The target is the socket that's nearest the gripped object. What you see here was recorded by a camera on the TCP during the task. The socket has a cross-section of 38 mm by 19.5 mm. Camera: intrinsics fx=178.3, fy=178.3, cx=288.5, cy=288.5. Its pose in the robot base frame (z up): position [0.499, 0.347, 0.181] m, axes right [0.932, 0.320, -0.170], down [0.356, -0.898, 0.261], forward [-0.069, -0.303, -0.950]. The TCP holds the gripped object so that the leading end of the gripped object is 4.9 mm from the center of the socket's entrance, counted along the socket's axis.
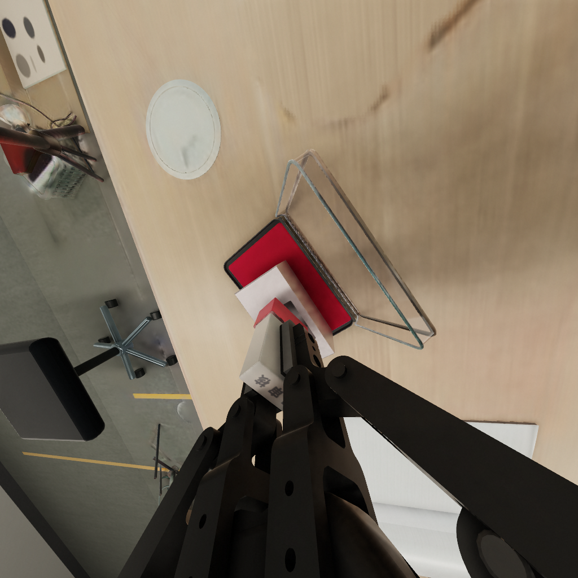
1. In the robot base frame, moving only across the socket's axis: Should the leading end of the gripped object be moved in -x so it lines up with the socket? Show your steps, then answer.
Move right ≈ 8.8 mm, along [1.00, -0.01, 0.00]
Move away from the camera ≈ 3.4 mm, along [-0.01, -1.00, 0.00]
x: 8.8 × 1.0 + 3.4 × -0.01 = 8.8 mm
=> No

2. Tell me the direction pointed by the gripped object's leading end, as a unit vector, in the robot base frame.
[-0.16, 0.03, -0.99]

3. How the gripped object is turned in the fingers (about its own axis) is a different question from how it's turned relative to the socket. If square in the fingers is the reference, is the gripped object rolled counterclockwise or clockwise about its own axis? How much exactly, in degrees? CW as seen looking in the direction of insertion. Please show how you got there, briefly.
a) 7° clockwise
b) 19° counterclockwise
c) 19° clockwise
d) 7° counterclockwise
Across its leading end, its midline runs from [266, 304] to [299, 334]
Square in the fingers, that would run from [269, 302] to [297, 336]
So it's rolled about 7° counterclockwise
=> d

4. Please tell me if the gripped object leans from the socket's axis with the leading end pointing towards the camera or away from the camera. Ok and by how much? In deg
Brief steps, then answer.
Leading end at [283, 320]
50 mm back along its center line: [278, 368]
If it were straight, that would be at [264, 360]
The difference has a component of 2.2 px away from the camera
At about 1.57 px/mm, that's 2.2 / 1.57 = 1.4 mm
Its back end leans asin(1.4 / 50) = 2° that way, so its leading end points towards the camera
=> Towards, 2°

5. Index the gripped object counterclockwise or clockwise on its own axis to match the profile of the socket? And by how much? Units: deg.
Clockwise, 9°

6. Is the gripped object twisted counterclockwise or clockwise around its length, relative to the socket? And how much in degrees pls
Counterclockwise, 9°

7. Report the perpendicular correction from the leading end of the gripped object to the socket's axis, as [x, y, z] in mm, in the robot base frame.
[8.8, -3.5, 0.0]

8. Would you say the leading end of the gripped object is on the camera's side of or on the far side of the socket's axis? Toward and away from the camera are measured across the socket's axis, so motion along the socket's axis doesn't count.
Camera's side

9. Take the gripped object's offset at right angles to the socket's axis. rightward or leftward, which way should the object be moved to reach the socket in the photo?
rightward

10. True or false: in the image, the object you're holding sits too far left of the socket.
True

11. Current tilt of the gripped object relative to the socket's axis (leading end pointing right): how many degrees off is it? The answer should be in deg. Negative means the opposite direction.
-9

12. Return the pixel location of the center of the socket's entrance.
[293, 325]

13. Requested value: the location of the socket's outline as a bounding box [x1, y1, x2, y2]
[271, 300, 316, 348]

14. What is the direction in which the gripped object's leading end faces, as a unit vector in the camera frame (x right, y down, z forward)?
[0.03, -0.34, 0.94]

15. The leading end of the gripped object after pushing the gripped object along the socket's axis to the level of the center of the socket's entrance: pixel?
[284, 317]

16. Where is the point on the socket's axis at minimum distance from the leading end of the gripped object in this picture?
[292, 327]
